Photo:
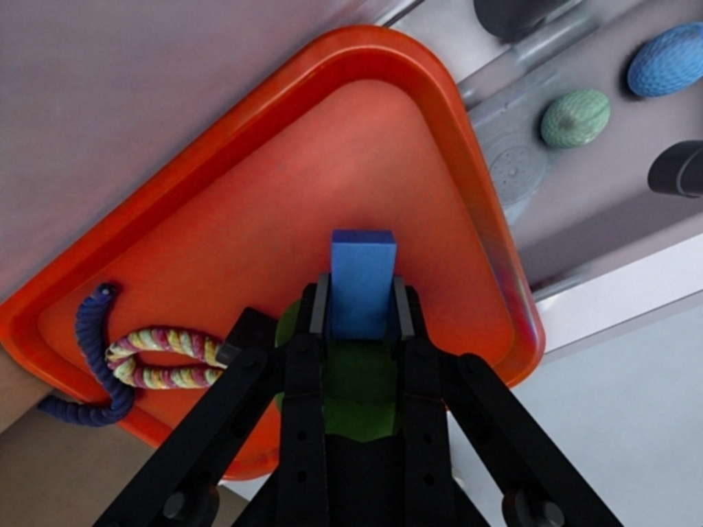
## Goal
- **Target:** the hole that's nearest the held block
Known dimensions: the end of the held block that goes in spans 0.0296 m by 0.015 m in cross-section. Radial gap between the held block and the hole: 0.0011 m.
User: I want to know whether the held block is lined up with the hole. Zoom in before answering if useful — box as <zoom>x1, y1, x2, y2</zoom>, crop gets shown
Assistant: <zoom>290, 200, 460, 370</zoom>
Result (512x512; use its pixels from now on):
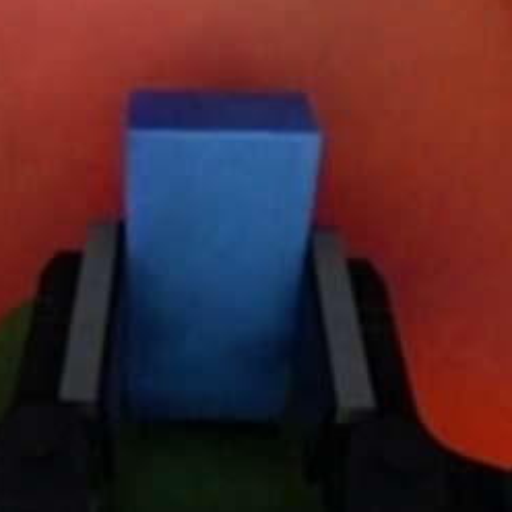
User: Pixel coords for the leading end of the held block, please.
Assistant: x=204, y=393
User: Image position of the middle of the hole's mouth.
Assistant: x=199, y=396
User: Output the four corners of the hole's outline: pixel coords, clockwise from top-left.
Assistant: x=125, y=357, x=273, y=380, x=280, y=439, x=117, y=415
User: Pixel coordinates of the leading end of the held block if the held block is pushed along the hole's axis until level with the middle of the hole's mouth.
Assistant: x=200, y=405
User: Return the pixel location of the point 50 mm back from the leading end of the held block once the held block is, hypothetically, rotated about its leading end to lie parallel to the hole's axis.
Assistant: x=260, y=164
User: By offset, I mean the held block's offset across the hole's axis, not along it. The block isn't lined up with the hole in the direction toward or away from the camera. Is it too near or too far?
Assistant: Too near
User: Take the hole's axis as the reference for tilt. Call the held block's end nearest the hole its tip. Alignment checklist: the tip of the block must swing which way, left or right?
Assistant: left
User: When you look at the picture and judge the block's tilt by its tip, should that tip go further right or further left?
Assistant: The tip should go further left.
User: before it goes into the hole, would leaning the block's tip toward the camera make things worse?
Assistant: no
